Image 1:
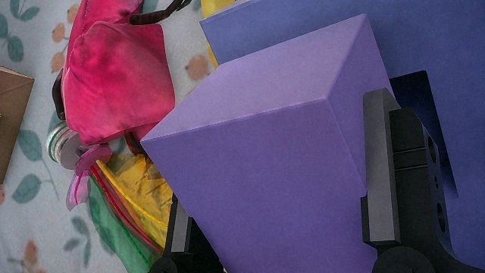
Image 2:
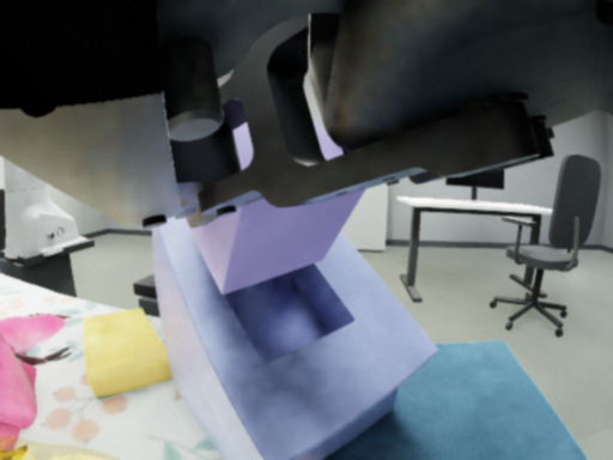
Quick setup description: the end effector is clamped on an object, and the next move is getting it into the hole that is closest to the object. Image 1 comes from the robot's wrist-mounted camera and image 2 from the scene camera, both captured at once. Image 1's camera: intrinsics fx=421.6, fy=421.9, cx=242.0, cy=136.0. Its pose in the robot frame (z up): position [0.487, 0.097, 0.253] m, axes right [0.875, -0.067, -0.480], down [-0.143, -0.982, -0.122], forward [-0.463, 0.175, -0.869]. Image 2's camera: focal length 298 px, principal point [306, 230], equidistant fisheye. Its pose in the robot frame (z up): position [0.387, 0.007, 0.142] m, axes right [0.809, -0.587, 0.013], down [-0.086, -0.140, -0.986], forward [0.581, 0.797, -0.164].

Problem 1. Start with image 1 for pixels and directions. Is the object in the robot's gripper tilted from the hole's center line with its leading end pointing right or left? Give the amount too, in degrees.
1° right

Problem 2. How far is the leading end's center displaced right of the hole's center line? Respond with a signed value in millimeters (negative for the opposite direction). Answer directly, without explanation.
-22.0

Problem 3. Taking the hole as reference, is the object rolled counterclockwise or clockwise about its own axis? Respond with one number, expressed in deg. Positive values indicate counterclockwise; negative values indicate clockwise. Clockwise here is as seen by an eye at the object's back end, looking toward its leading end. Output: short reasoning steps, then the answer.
Across its leading end, its midline runs from [285, 40] to [342, 170]
Matched to the hole, that would run from [286, 40] to [340, 170]
So it's rolled about 1° counterclockwise
=> 1

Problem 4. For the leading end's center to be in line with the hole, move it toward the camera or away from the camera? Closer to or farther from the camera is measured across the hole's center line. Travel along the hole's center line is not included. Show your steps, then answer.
Image 1: leading end at [315, 110], hole at [367, 152]
Image 2: leading end at [250, 232], hole at [284, 294]
Let g be the gap along the axis, d the offset away from image 1's camera, and s the offset to the right in image 1
s ≈ -22.0 mm
In image 1 it looks -10.4 mm out along the axis: 0.51 g + 0.85 d + 0.11 s = -10.4
In image 2 it looks 17.6 mm out along the axis: 0.65 g - 0.72 d + 0.24 s = 17.6
Solving: g = 14.9 mm, d = -18.3 mm
=> Away

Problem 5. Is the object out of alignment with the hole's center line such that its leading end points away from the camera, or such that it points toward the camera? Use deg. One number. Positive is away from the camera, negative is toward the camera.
-6

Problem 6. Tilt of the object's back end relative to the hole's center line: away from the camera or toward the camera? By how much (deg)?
6° away

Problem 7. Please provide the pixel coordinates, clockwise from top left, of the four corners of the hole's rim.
[279, 107], [425, 69], [461, 199], [324, 215]

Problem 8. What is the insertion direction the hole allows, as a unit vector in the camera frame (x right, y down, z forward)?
[0.35, -0.47, 0.81]

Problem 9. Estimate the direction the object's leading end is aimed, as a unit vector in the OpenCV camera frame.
[0.38, -0.54, 0.75]

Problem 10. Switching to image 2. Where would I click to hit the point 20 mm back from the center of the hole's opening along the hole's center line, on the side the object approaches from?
[298, 266]

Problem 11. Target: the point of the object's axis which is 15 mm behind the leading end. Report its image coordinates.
[257, 209]

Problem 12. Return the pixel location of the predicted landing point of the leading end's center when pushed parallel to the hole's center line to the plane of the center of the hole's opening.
[243, 254]

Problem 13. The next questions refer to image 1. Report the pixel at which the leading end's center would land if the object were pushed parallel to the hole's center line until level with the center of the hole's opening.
[324, 93]

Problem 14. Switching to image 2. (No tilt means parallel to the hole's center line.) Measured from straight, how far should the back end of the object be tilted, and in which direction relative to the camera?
6°, away from the camera

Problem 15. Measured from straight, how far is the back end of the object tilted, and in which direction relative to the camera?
6°, toward the camera
